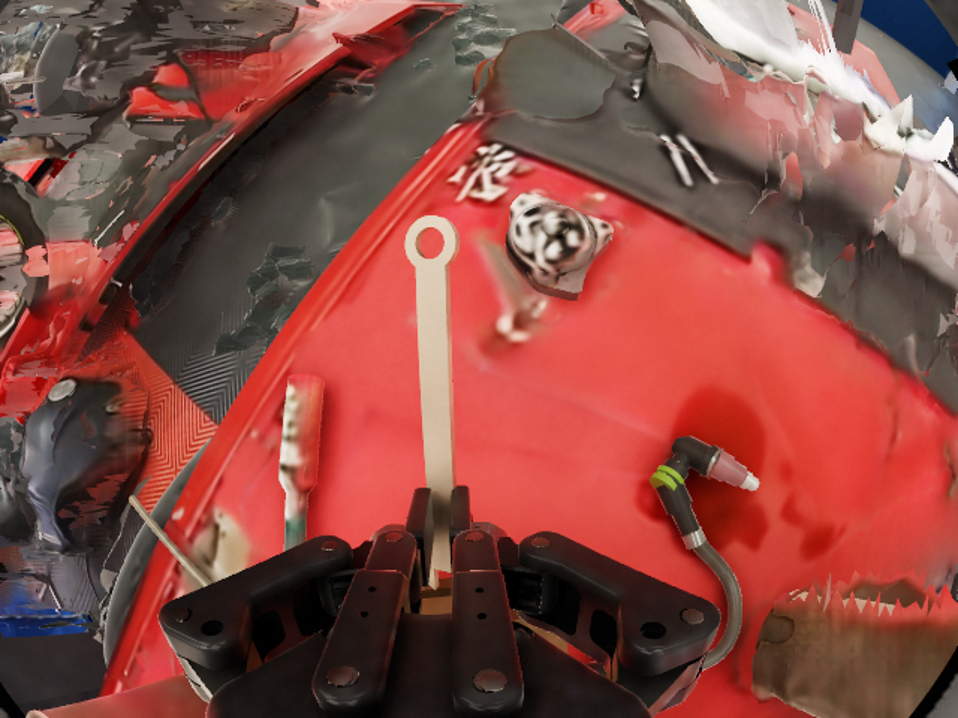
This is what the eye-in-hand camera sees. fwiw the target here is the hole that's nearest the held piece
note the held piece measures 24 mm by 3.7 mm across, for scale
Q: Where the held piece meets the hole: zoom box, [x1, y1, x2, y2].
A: [280, 380, 550, 650]
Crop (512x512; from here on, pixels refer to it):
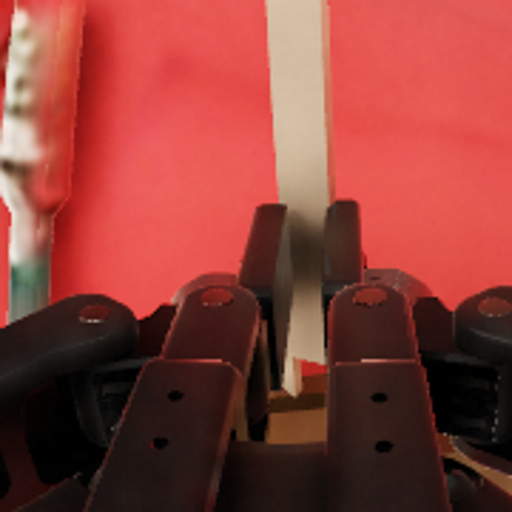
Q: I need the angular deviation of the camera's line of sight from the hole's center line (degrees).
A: 47°
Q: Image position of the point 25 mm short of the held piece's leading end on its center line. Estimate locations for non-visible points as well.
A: (314, 314)
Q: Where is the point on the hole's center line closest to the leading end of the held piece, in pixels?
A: (319, 397)
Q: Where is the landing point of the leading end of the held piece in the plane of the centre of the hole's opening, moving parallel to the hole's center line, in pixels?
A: (322, 401)
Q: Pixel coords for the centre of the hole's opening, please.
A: (319, 400)
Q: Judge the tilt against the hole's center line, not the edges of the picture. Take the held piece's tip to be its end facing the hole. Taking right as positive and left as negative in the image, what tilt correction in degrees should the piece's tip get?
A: 8°
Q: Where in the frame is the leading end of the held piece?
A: (321, 398)
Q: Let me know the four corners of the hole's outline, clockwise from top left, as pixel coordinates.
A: (266, 398), (375, 386), (376, 402), (264, 414)
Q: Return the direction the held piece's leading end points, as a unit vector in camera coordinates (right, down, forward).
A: [0.02, 0.98, 0.18]
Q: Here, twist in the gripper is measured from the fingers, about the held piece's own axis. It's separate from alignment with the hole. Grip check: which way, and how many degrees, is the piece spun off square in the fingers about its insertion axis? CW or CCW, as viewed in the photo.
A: CW 22°
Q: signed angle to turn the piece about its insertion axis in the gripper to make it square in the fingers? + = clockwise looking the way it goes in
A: -22°
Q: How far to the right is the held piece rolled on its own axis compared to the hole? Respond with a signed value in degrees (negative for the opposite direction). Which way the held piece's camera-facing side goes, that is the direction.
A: -21
